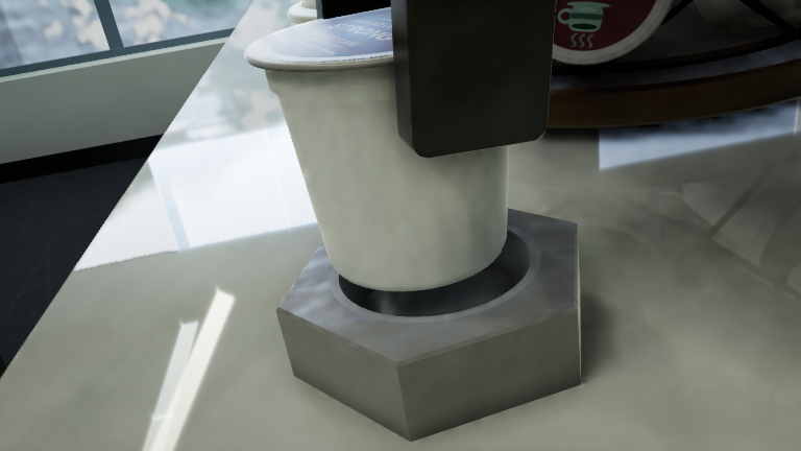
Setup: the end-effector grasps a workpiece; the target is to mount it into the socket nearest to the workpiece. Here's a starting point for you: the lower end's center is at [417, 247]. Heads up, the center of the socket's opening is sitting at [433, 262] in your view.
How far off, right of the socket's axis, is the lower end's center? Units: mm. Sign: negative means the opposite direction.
-2.7

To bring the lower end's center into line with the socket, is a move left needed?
no

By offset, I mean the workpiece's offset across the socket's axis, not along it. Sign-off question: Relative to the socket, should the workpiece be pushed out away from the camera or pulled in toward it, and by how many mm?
In toward the camera, 1.6 mm

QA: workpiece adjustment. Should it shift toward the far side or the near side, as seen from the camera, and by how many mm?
Near side, 1.6 mm

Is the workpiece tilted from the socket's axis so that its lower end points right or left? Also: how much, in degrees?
left, 1.0°

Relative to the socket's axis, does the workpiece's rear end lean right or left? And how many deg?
right, 1.0°

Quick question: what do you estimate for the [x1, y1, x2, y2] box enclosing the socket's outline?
[338, 220, 531, 316]

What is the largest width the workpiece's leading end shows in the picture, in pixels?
176 px

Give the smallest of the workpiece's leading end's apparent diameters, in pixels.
83 px

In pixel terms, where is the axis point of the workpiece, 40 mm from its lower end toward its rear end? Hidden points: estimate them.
[390, 52]

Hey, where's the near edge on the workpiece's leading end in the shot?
[423, 293]

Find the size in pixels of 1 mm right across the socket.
4.9

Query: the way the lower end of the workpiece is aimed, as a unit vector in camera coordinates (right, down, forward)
[0.13, 0.89, 0.44]

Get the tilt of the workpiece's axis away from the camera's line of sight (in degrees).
61.7°

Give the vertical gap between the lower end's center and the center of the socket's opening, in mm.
3.3 mm

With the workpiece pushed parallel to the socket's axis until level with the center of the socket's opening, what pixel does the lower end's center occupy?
[419, 261]
